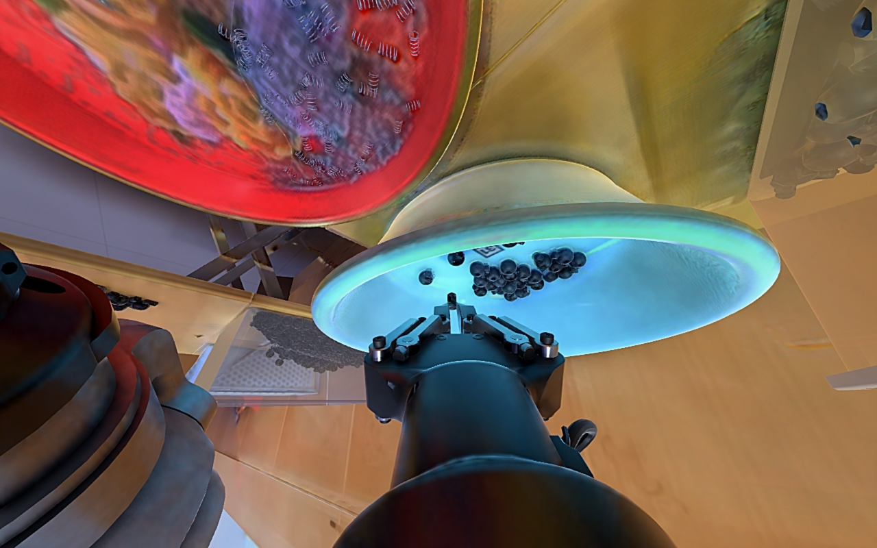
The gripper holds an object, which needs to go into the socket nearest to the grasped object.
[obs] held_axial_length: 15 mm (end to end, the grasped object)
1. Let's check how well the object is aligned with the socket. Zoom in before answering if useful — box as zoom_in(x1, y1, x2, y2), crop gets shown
zoom_in(400, 220, 500, 320)
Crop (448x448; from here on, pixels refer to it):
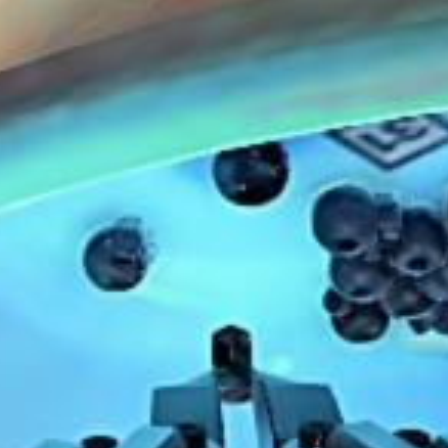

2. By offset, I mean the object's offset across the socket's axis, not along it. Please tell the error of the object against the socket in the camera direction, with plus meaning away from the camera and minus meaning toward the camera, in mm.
-9.1 mm

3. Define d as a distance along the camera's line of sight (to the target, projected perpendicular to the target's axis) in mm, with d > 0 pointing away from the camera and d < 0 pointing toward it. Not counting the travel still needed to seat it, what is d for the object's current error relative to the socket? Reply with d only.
-9.1

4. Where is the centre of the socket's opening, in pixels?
(252, 195)

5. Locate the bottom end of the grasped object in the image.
(230, 326)

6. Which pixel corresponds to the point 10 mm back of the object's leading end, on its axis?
(232, 370)

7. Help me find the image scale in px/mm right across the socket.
4.4

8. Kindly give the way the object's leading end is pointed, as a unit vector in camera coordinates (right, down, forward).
[-0.02, -0.85, 0.52]

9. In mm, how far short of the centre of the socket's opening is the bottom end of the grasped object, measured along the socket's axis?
36.3 mm

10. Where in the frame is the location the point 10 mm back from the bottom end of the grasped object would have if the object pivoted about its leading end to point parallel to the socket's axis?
(232, 372)

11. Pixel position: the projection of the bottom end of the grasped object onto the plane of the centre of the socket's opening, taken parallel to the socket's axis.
(224, 176)

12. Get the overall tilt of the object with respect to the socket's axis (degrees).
4
